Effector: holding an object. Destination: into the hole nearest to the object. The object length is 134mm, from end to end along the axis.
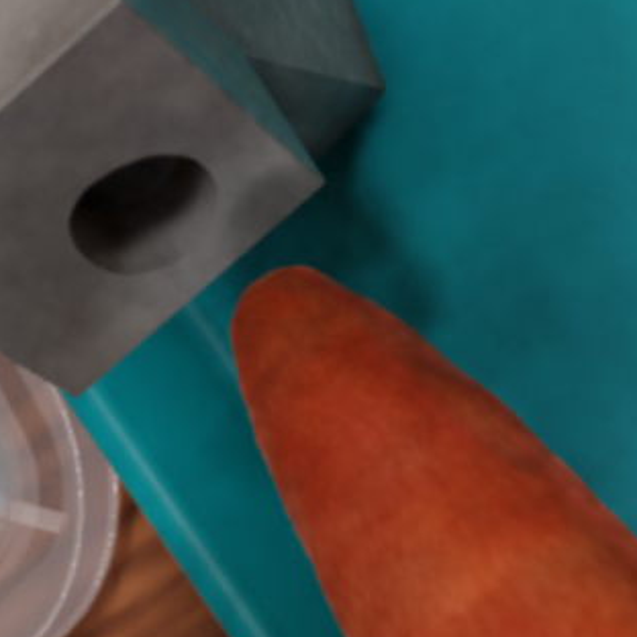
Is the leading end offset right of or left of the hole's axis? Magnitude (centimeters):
0.63 cm right
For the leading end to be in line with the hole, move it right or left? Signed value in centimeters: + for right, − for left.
-0.63
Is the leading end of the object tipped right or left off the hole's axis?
Left
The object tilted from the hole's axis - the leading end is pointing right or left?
Left
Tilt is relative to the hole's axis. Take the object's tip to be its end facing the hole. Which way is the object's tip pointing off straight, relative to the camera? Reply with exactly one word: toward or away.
away
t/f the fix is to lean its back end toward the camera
false
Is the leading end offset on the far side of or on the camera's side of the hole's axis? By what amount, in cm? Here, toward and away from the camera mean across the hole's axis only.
0.28 cm to the camera's side
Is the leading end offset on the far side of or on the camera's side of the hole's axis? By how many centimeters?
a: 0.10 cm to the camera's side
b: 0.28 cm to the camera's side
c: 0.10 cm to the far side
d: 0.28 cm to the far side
b
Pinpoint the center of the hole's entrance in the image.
(146, 214)
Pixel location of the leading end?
(270, 290)
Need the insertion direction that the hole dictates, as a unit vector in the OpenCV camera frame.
[-0.46, -0.65, 0.61]
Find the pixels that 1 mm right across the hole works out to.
11.2
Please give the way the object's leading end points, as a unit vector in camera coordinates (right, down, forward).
[-0.48, -0.59, 0.66]
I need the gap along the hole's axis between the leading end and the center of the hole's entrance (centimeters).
1.89
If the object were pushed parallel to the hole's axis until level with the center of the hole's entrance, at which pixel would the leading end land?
(198, 162)
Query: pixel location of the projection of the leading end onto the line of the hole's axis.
(212, 346)
